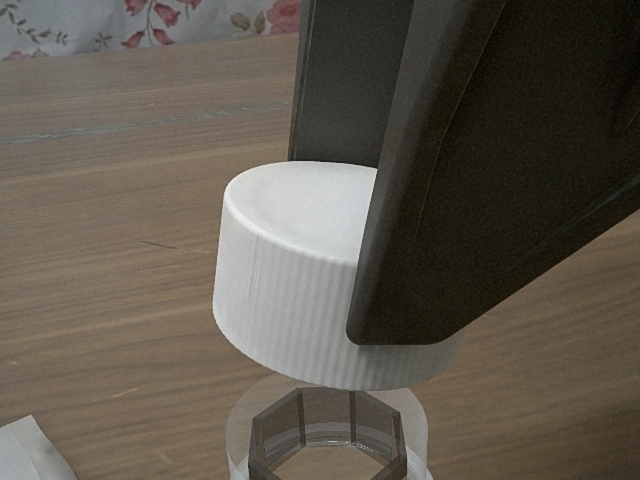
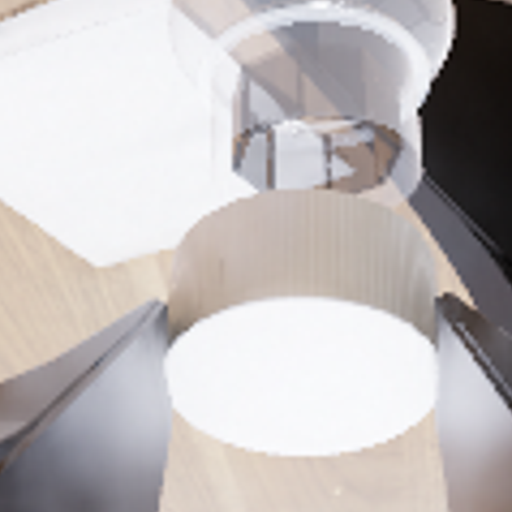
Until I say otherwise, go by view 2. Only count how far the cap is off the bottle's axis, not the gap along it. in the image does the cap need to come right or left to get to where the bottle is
right
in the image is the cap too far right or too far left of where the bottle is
too far left
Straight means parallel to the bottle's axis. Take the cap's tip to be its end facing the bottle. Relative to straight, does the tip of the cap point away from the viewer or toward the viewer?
away
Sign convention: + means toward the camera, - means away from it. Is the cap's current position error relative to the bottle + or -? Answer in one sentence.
The error is +.
